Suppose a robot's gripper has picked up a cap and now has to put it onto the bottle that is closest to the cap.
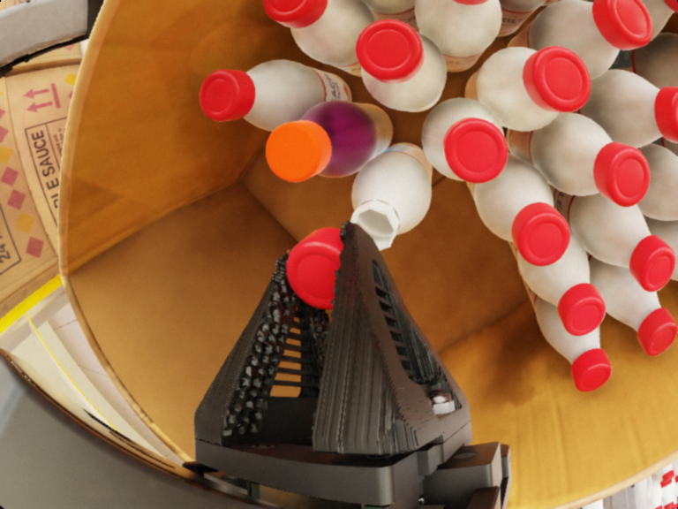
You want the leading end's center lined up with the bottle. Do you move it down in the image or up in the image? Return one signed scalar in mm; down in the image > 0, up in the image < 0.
-2.9
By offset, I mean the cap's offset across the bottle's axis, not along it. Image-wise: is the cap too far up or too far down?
Too far down
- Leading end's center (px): [333, 262]
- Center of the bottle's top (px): [371, 230]
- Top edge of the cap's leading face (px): [333, 227]
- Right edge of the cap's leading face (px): [368, 268]
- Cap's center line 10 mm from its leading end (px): [323, 273]
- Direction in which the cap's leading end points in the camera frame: [0.34, -0.37, 0.86]
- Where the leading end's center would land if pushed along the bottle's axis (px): [353, 233]
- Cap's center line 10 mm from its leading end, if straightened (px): [324, 275]
